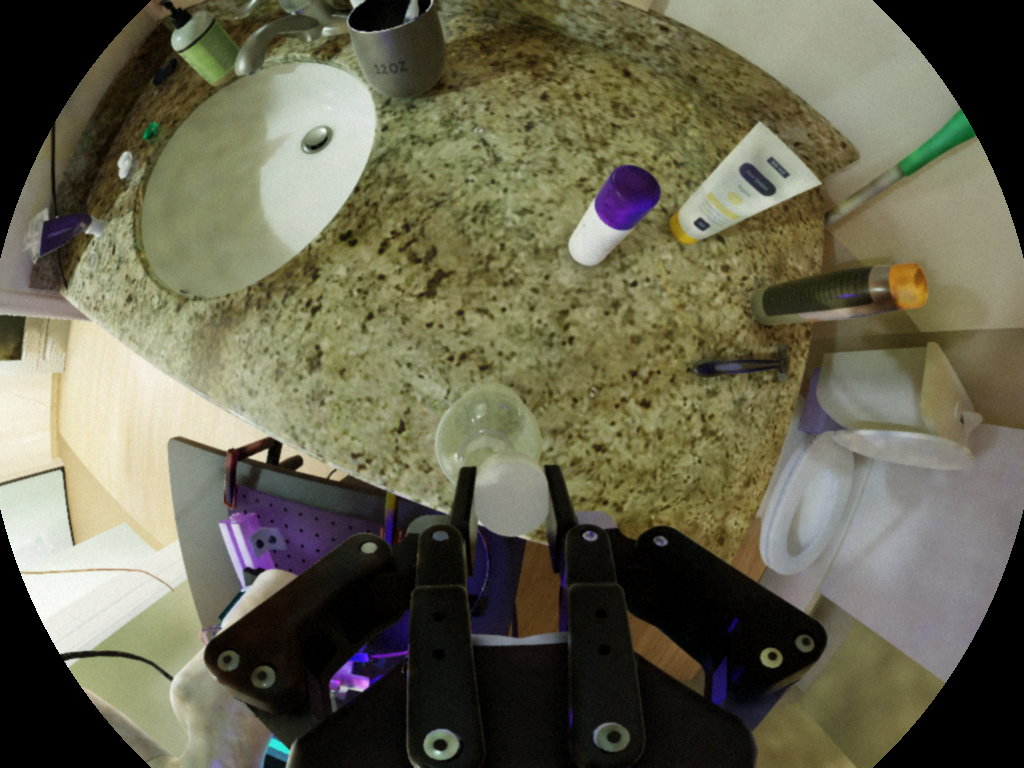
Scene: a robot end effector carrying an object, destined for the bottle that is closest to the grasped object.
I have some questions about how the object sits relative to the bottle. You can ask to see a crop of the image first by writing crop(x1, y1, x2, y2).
crop(430, 390, 610, 570)
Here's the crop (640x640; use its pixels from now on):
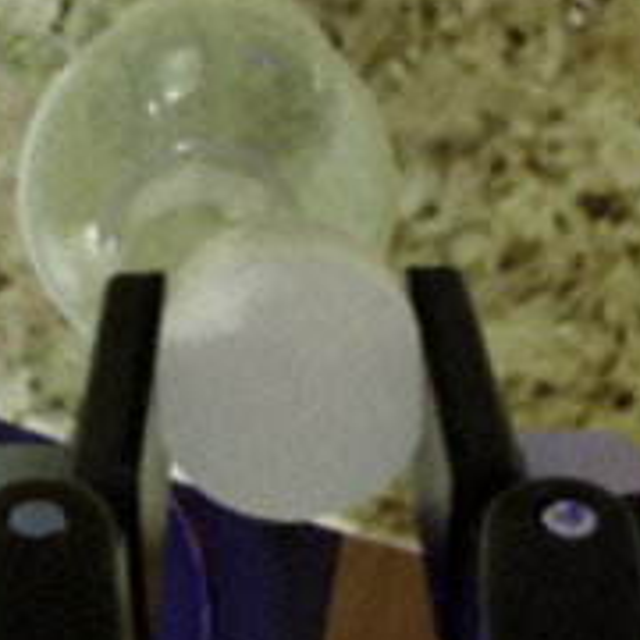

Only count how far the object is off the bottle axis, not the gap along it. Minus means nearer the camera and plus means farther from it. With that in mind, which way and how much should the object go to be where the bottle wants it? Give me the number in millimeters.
-2.4 mm

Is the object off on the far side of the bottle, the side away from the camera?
Yes

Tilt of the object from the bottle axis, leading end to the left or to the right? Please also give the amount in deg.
0°

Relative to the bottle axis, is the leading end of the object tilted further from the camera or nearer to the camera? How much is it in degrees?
Further, 2°
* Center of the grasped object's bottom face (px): [284, 341]
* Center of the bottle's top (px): [200, 275]
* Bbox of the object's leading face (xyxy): [155, 215, 413, 459]
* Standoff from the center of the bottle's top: 17.9 mm
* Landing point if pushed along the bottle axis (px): [279, 294]
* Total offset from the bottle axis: 9.9 mm
